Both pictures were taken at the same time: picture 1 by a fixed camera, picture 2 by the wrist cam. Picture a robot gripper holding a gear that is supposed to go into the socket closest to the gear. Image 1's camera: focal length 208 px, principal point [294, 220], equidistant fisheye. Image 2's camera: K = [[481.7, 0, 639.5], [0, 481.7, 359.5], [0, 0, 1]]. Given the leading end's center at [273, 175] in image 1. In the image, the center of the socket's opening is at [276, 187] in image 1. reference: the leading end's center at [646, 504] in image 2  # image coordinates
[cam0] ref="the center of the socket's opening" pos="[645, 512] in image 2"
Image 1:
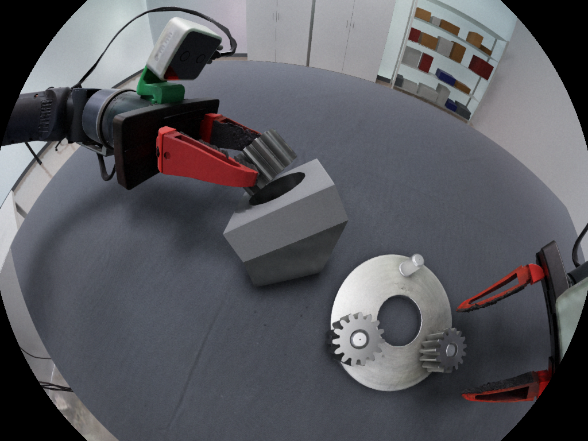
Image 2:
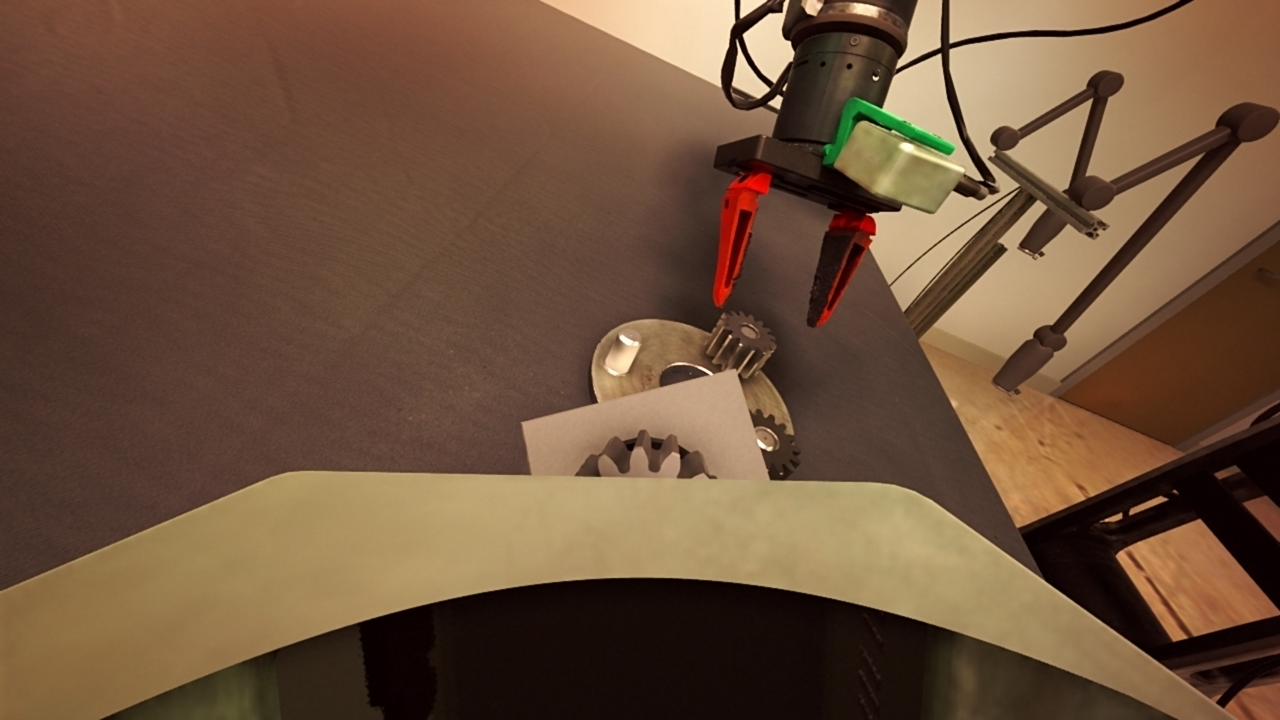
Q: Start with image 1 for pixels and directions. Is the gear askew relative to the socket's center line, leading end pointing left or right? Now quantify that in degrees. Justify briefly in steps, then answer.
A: Leading end at [273, 175]
20 mm back along its center line: [254, 153]
If it were straight, that would be at [260, 150]
The difference has a component of 6.9 px left
At about 1.49 px/mm, that's 6.9 / 1.49 = 4.6 mm
Its back end leans asin(4.6 / 20) = 13° that way, so its leading end points right
Final answer: 13 degrees right
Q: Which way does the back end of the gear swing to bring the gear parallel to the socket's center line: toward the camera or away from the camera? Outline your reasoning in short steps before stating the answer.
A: If it were straight, the gear would be seen about 78° from end-on
It's seen about 86° from end-on
Its back end leans 86 - 78 = 8° away from the camera, so its leading end points toward the camera
Final answer: toward
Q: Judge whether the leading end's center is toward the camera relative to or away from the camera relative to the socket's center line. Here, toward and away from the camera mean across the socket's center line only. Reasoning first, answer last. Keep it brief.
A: Leading end at [273, 175], socket at [276, 187]
Gap along the axis ≈ 9.0 mm
Pushed straight in, it lands at [279, 186]
Its miss has a component of 0.6 px toward the camera
Scale that way ≈ 0.37 px/mm
Offset = 0.6 / 0.37 = 1.6 mm
Final answer: toward
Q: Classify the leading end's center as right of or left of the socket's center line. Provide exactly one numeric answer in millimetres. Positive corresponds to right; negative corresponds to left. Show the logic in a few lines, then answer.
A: Leading end at [273, 175], socket at [276, 187]
Gap along the axis ≈ 9.0 mm
Pushed straight in, it lands at [279, 186]
Its miss has a component of 3.3 px right
Scale that way ≈ 1.42 px/mm
Offset = 3.3 / 1.42 = 2.3 mm
Final answer: 2.3
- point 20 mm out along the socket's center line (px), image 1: [263, 162]
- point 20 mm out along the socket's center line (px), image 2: [644, 516]
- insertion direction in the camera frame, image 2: [0.03, 0.25, 0.97]
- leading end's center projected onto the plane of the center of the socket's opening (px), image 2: [647, 502]
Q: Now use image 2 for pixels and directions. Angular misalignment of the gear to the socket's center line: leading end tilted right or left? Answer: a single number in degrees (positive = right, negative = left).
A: 1
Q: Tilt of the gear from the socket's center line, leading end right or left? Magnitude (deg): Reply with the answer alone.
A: 1 degree right
